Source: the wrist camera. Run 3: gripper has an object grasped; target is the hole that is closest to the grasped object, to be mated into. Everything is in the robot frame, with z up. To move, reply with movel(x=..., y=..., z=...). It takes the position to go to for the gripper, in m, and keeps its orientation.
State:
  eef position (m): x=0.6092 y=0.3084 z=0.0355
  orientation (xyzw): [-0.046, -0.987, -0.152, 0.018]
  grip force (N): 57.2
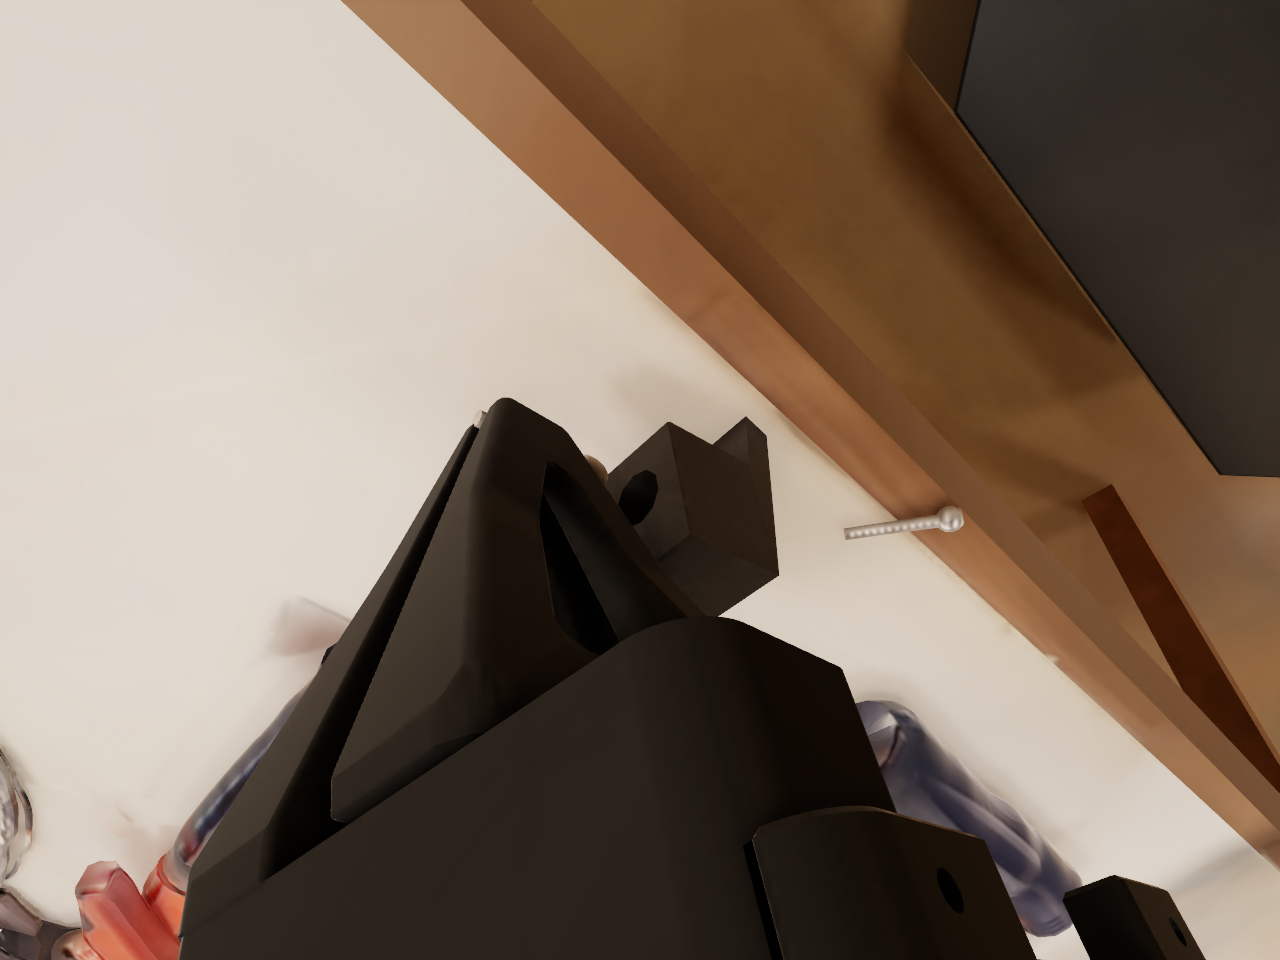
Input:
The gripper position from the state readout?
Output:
x=0.6092 y=0.3084 z=0.0355

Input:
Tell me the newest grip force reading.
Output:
57.2 N

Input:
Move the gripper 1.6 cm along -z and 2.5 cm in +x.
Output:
movel(x=0.6342, y=0.3084, z=0.0195)
